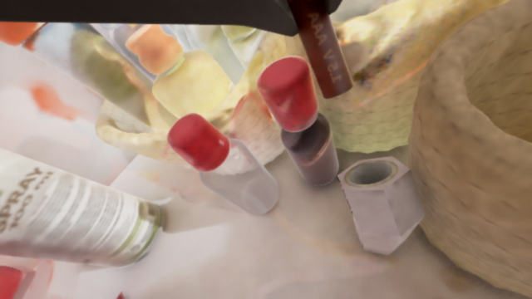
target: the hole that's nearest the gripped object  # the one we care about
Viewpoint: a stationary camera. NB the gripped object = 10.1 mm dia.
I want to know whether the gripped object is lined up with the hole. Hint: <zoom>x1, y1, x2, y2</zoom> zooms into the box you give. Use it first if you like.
<zoom>180, 0, 430, 250</zoom>
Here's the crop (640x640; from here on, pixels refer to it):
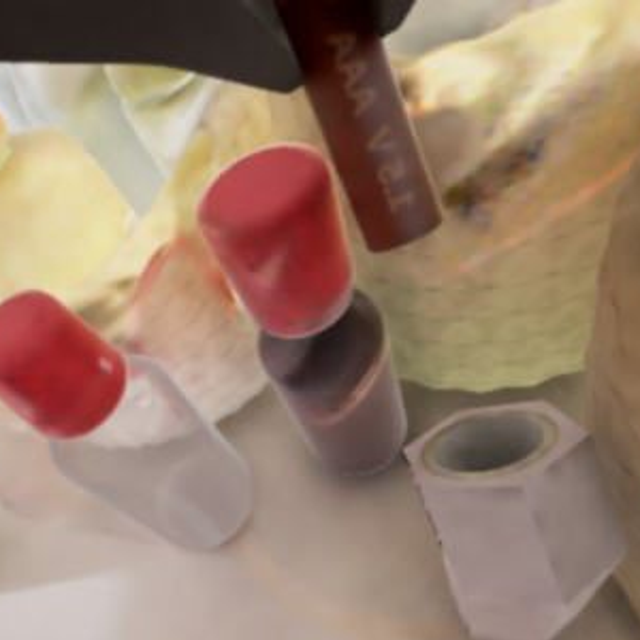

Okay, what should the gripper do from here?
Tilt the gripped object's back end 2 deg to the far side, pivoting on its leading end. Shift the gripped object 3.2 mm to the near side. Then guide it straight in.
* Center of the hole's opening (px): [484, 442]
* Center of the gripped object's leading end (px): [406, 237]
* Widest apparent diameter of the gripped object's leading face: 83 px
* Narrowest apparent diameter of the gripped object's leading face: 13 px
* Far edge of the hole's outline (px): [476, 419]
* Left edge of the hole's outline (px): [431, 456]
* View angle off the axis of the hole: 60 deg
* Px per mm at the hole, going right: 7.7
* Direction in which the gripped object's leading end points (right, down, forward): [0.45, 0.85, 0.27]
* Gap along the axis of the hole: 30.9 mm
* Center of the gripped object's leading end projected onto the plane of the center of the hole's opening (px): [479, 432]
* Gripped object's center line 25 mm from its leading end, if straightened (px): [335, 48]
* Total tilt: 2 deg
